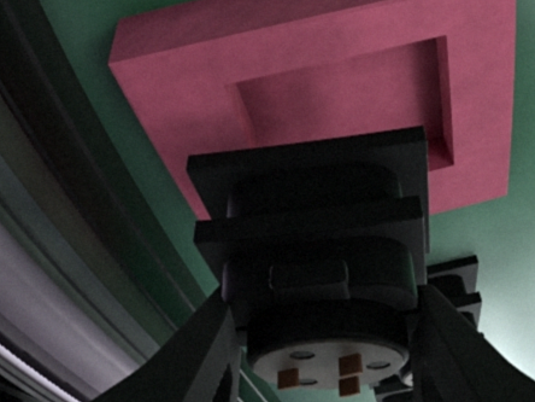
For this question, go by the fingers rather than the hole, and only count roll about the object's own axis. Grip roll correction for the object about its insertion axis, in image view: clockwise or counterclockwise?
clockwise

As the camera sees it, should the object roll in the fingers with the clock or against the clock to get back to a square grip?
with the clock

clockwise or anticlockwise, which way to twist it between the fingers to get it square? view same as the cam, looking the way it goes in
clockwise

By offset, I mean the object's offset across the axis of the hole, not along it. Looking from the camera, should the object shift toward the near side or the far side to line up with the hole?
Near side

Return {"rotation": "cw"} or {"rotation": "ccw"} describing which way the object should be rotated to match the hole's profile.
{"rotation": "ccw"}

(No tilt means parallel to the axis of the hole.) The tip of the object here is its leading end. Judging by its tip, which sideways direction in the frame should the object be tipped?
Left

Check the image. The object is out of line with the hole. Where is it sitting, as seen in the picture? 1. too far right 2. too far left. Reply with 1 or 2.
2
